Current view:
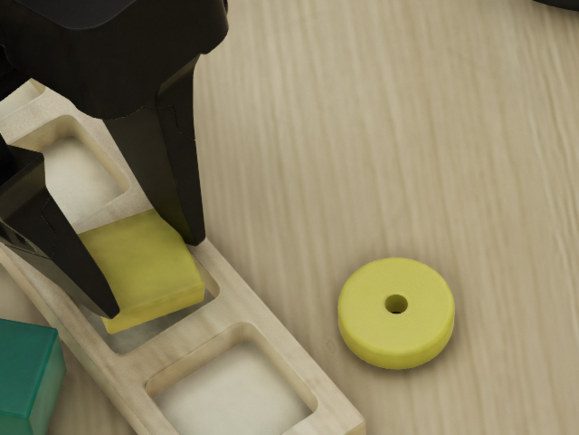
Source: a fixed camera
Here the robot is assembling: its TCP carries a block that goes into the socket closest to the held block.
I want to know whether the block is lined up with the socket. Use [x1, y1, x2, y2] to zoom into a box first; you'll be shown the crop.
[0, 115, 320, 435]
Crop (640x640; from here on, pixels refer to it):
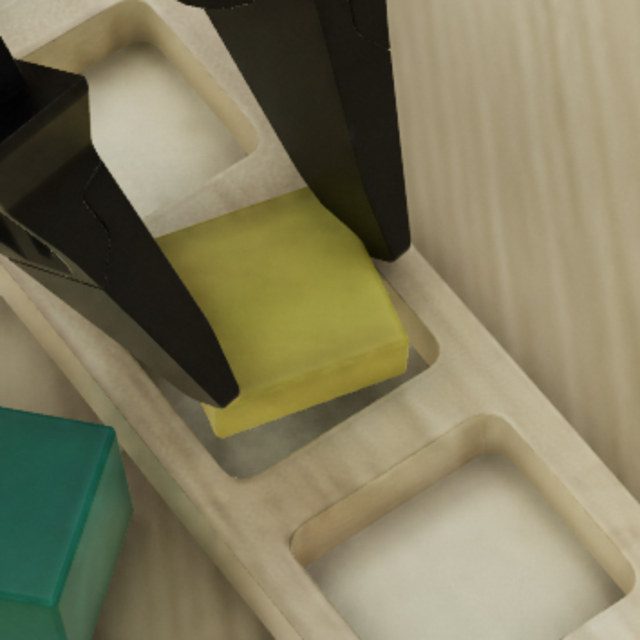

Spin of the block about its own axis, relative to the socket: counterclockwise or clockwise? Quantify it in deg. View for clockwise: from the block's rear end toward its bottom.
Clockwise, 12°

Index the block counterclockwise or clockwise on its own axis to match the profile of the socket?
Counterclockwise

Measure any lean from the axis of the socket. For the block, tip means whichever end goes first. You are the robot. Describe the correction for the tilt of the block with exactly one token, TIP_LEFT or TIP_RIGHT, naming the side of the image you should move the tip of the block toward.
TIP_RIGHT

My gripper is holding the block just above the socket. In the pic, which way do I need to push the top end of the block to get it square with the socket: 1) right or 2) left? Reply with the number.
2

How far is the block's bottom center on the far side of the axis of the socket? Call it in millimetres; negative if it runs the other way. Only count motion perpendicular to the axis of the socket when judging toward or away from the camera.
-0.6

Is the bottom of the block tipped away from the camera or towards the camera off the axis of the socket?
Away

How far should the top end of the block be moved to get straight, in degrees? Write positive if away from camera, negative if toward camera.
+6°

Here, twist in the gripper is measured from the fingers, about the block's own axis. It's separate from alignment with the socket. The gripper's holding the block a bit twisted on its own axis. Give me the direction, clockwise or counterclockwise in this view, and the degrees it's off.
Clockwise, 22°

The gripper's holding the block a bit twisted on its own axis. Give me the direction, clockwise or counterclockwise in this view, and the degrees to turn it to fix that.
Counterclockwise, 22°

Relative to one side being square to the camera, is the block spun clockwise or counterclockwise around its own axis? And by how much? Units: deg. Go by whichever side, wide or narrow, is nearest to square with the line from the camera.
Counterclockwise, 25°
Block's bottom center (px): (274,324)
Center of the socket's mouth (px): (273,334)
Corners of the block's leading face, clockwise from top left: (141,274), (329,210), (408,374), (217,442)
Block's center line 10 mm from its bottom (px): (276,292)
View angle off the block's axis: 29°
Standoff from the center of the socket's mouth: 3.6 mm
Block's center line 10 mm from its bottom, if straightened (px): (268,288)
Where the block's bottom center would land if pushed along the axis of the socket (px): (276,337)
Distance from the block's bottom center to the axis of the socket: 0.7 mm
